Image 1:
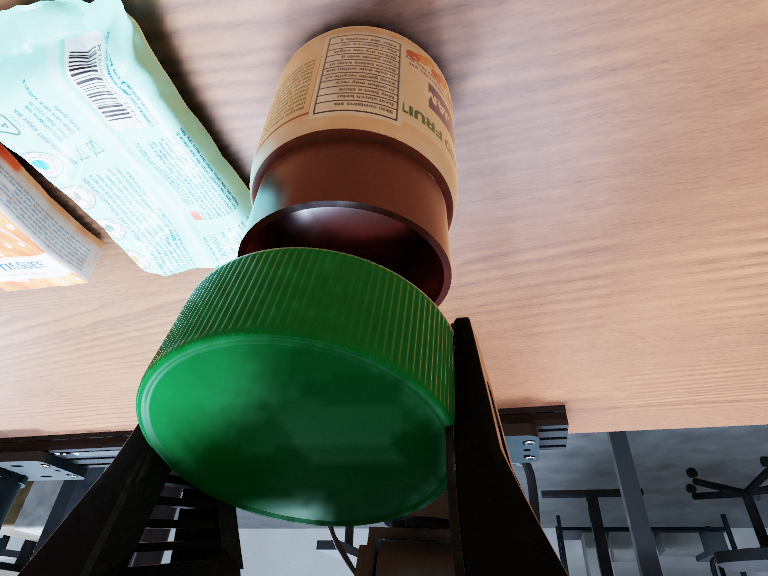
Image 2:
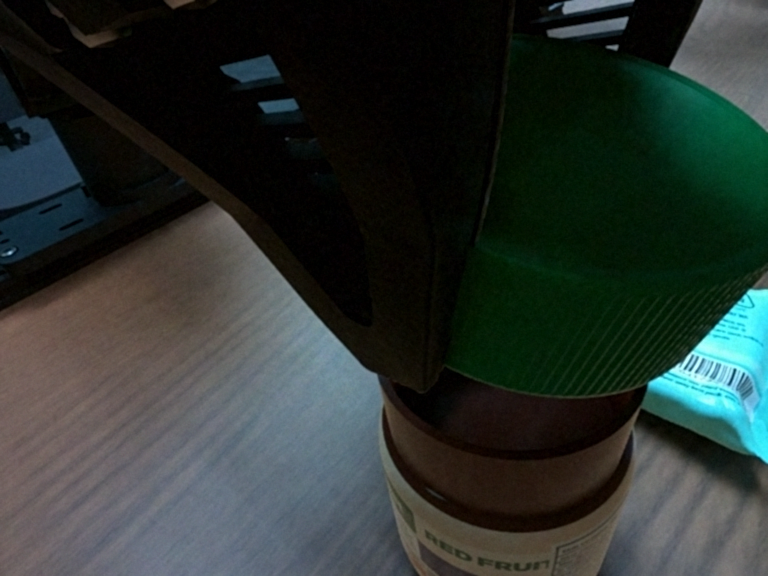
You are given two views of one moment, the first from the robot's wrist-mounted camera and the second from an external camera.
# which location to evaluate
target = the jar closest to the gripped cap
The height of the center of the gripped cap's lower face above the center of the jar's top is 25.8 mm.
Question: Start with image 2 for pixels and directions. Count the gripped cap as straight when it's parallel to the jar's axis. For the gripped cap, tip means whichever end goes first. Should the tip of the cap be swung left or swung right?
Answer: It should be swung right.
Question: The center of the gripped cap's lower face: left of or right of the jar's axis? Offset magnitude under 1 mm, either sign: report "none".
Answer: Right
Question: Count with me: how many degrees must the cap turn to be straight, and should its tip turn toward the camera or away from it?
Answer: 8 degrees, toward the camera.
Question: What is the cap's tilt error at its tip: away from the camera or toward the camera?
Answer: The tip is off by 8° away from the camera.
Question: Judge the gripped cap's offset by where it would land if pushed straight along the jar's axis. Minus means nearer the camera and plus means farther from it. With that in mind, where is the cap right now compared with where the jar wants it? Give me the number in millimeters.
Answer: +2.5 mm
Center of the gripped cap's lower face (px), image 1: [320, 361]
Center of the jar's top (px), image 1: [345, 279]
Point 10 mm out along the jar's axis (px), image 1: [341, 309]
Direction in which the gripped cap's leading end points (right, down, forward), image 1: [0.09, -0.62, 0.78]
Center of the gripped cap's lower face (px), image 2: [520, 238]
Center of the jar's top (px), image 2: [503, 340]
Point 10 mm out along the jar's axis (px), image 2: [504, 307]
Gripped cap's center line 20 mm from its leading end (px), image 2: [556, 147]
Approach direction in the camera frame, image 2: [0.13, 0.77, 0.62]
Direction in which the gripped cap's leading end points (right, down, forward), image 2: [-0.06, 0.65, 0.76]
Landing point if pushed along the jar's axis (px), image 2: [514, 333]
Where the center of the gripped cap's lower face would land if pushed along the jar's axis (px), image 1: [332, 278]
